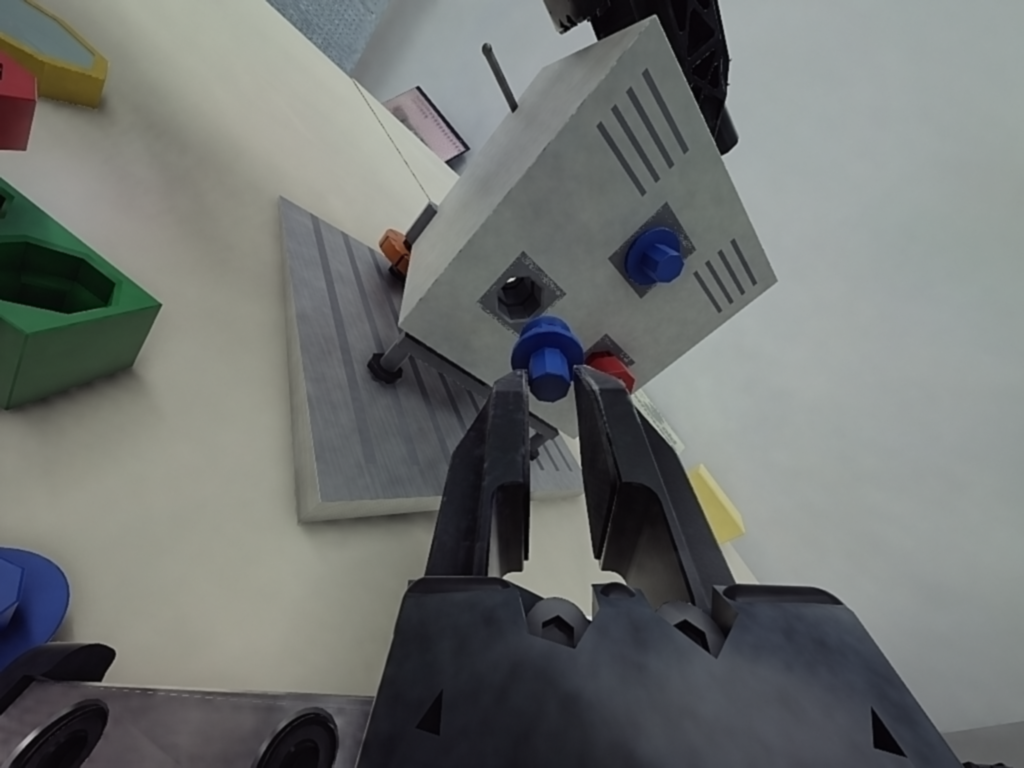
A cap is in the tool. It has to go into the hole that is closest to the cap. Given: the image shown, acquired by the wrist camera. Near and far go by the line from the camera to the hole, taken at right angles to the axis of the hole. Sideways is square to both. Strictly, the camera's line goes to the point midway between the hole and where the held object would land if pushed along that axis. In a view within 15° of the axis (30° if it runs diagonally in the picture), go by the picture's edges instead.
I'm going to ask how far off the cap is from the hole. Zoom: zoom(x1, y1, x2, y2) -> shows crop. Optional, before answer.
zoom(450, 220, 650, 420)
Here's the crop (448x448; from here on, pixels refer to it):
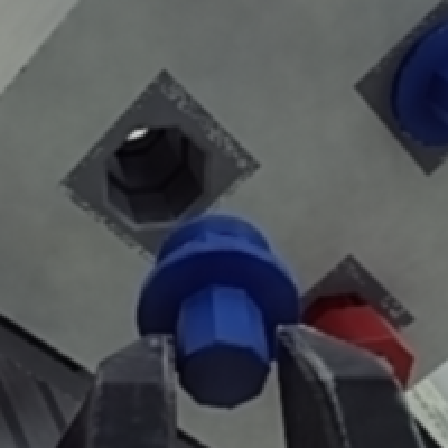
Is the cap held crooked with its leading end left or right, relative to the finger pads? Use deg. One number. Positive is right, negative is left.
0
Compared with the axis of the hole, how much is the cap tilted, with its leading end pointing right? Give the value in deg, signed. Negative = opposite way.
11
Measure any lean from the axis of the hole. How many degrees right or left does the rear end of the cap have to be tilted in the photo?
11° right.
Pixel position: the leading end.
(212, 260)
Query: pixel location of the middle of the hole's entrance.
(157, 178)
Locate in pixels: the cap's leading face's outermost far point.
(231, 301)
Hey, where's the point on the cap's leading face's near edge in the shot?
(191, 215)
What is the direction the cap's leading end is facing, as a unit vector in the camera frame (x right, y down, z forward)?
[0.02, -0.64, 0.77]
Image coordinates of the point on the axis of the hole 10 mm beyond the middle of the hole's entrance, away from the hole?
(168, 202)
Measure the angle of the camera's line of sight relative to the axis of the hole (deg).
27°
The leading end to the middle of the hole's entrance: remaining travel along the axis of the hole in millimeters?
32.0 mm
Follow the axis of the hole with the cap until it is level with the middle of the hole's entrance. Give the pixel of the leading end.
(170, 175)
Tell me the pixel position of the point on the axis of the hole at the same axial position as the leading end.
(197, 264)
